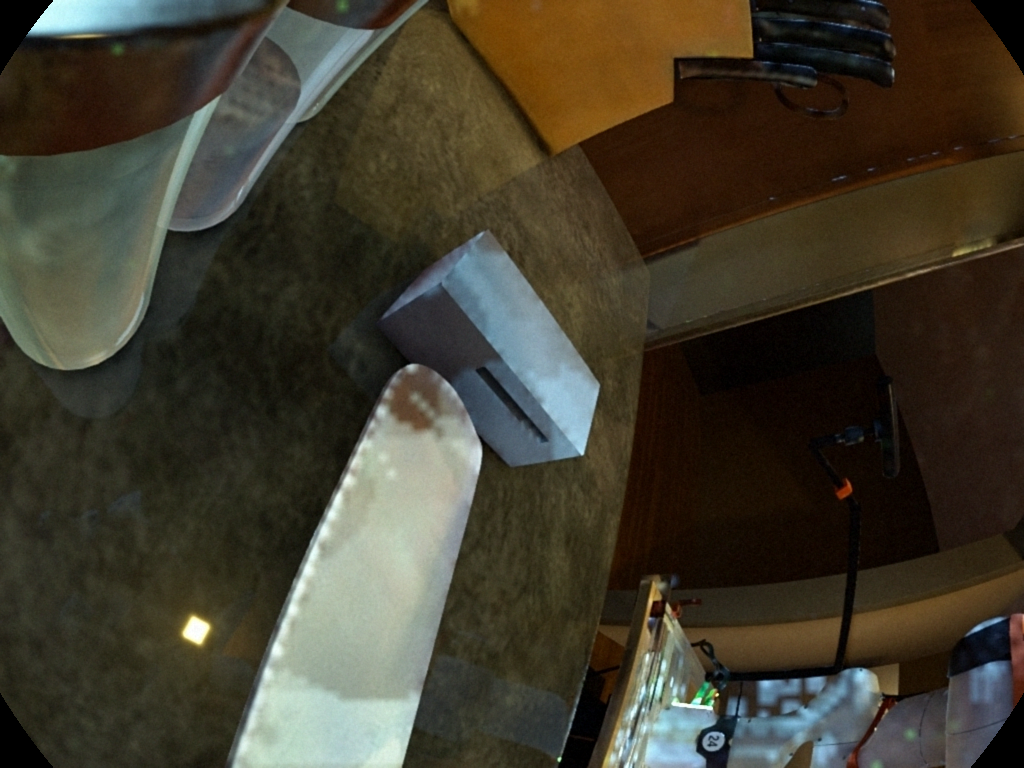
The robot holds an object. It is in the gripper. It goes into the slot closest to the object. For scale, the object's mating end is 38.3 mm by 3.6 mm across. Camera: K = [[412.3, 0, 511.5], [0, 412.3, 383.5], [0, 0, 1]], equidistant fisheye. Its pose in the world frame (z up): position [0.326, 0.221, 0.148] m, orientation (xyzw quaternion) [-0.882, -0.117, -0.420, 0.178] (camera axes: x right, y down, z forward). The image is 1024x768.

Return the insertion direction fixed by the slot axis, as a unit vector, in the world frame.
[0.41, 0.91, 0.00]
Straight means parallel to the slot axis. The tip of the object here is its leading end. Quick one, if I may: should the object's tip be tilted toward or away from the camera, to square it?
Toward
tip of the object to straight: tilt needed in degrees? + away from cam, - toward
-22.3°
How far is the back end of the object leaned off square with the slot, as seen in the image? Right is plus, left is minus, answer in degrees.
5.8°
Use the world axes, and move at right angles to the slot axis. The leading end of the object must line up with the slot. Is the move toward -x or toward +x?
+x
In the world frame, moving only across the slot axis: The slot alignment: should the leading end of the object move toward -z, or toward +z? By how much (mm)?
+z, 7 mm
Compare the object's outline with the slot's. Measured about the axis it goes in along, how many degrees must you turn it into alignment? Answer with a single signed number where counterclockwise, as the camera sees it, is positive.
+2.5 degrees
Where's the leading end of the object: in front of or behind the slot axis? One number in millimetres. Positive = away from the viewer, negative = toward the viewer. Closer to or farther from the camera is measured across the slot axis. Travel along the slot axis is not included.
-7
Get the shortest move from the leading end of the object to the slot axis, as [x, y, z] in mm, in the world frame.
[19.0, -8.5, 6.7]
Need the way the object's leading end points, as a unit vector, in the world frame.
[0.50, 0.79, -0.37]
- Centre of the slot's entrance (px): (514, 407)
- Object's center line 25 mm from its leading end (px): (433, 437)
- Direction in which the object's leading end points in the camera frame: [0.07, -0.46, 0.89]
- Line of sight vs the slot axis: 51.5°
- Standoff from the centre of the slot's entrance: 11 mm
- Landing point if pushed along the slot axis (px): (464, 369)
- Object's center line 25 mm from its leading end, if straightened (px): (417, 454)
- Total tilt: 23.0°
